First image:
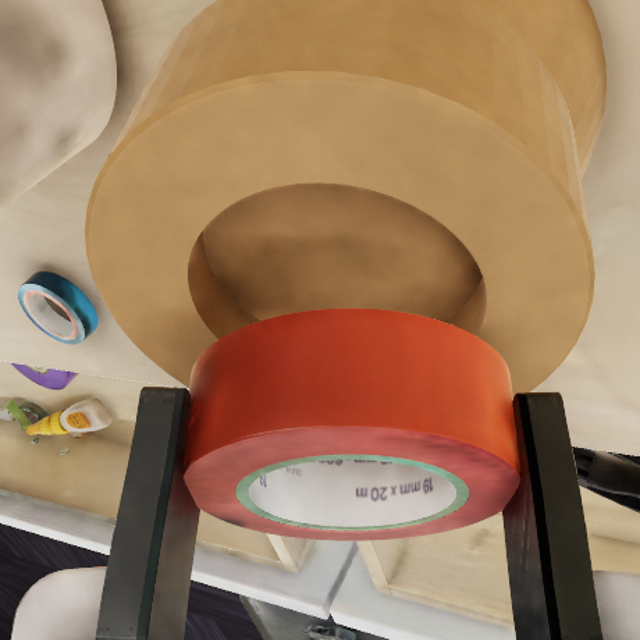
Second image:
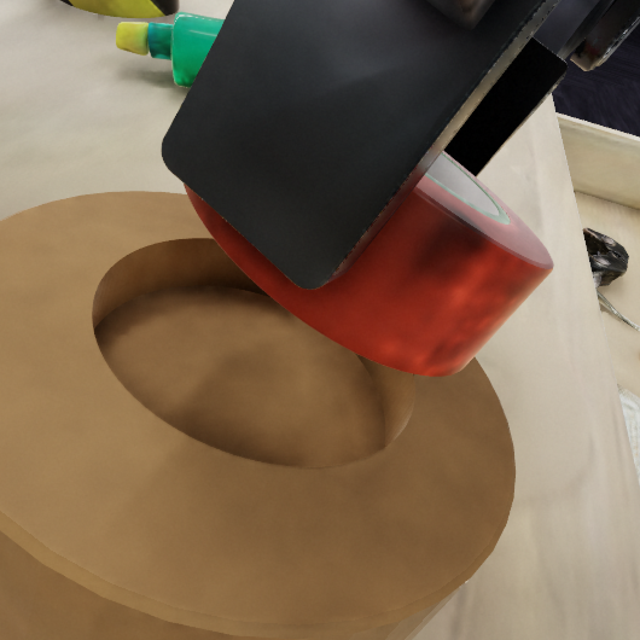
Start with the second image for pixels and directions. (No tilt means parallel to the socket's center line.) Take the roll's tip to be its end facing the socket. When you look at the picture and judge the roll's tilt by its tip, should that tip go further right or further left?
The tip should go further right.
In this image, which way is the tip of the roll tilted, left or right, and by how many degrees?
Left, 12 degrees
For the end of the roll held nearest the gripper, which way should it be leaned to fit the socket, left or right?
left
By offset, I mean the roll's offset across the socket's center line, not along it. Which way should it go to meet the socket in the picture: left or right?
Left
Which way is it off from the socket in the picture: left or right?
Right
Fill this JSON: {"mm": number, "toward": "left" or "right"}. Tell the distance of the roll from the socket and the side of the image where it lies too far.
{"mm": 4.4, "toward": "right"}
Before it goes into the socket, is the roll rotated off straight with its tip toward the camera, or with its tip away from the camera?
It's rotated with its tip toward the camera.
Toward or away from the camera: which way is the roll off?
Away from the camera
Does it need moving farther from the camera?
No.
